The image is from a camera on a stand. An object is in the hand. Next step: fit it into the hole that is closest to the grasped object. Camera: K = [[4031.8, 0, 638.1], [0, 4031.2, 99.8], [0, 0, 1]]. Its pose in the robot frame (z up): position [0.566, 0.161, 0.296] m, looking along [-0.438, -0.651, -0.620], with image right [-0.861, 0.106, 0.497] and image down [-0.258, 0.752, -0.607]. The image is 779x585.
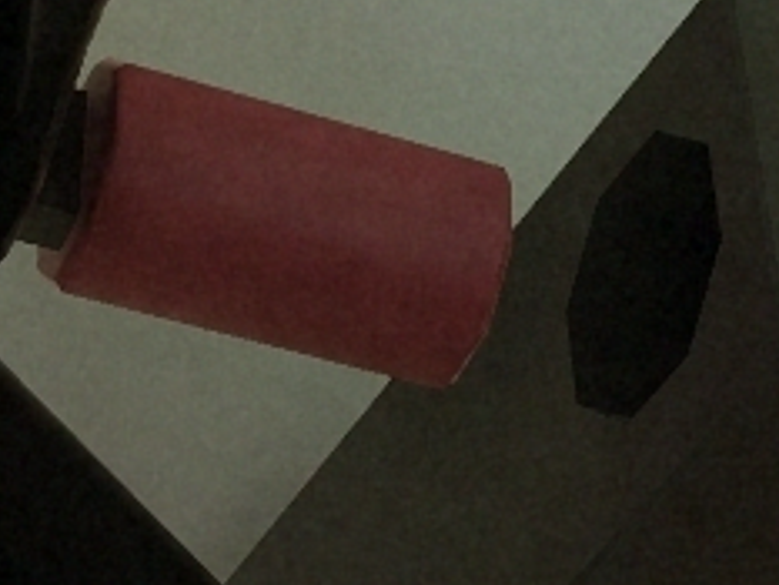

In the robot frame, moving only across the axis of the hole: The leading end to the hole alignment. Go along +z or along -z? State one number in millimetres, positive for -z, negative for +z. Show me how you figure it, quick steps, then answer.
Move down in the image ≈ -3.8 mm, along [0.00, 0.73, -0.69]
Move farther from the camera ≈ -6.4 mm, along [0.00, -0.69, -0.73]
z: -3.8 × -0.69 + -6.4 × -0.73 = 7.3 mm
=> -7.3
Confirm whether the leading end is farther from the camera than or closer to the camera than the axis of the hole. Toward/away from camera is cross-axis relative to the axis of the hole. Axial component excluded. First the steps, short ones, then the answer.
Leading end at [471, 276], hole at [641, 275]
Gap along the axis ≈ 12.0 mm
Pushed straight in, it lands at [596, 310]
Its miss has a component of 34.2 px farther from the camera
Scale that way ≈ 5.31 px/mm
Offset = 34.2 / 5.31 = 6.4 mm
=> farther
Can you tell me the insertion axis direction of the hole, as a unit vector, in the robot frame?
[-1.00, 0.00, 0.00]
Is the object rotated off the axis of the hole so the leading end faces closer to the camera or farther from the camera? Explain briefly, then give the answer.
If it were straight, the object would be seen about 66° from end-on
It's seen about 72° from end-on
Its tail end leans 72 - 66 = 6° farther from the camera, so its leading end points closer to the camera
=> closer
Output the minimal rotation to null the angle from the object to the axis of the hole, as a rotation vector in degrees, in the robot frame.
[0, -5, 4]
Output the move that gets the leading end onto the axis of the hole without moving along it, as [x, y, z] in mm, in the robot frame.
[0.0, 1.6, 7.3]
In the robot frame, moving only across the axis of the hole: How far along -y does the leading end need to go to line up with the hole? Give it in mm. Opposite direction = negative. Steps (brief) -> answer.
Move down in the image ≈ -3.8 mm, along [0.00, 0.73, -0.69]
Move farther from the camera ≈ -6.4 mm, along [0.00, -0.69, -0.73]
y: -3.8 × 0.73 + -6.4 × -0.69 = 1.6 mm
=> -1.6
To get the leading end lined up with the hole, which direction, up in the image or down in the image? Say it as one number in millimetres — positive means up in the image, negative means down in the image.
+3.8
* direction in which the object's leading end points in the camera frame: [0.91, 0.26, 0.33]
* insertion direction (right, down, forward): [0.86, 0.26, 0.44]
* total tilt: 7°
